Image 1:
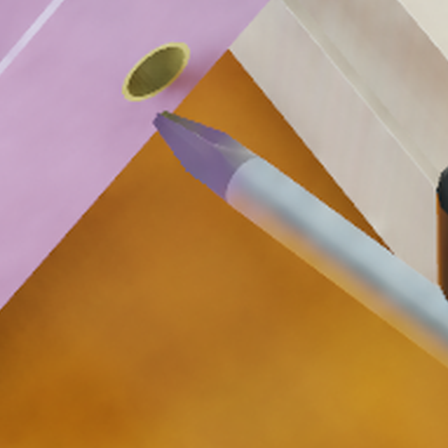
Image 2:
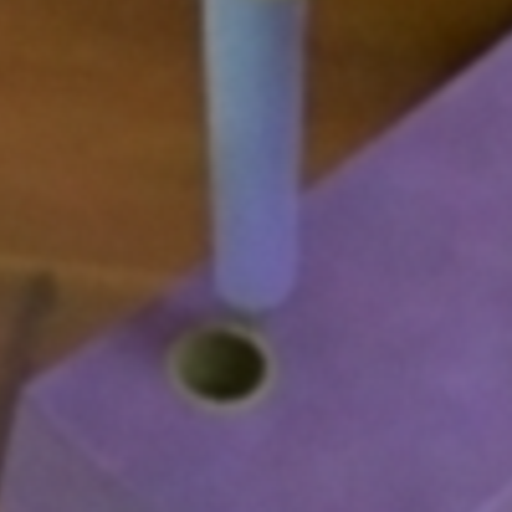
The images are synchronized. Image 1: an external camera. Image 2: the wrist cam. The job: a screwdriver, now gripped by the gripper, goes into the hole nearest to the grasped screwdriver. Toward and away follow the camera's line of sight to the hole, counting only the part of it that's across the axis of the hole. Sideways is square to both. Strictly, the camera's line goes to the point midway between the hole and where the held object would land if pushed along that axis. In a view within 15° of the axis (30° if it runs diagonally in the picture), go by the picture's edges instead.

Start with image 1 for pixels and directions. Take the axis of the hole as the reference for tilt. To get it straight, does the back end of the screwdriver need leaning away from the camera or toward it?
Away from the camera
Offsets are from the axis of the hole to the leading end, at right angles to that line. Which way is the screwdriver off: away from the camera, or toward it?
away
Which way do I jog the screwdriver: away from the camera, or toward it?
toward
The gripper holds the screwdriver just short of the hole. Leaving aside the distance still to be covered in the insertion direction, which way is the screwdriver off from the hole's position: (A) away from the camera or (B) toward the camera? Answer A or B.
A
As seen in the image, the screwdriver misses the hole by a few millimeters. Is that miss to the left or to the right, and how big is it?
To the left, 2.6 mm
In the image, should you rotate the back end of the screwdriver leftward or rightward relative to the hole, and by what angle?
Leftward, 12°
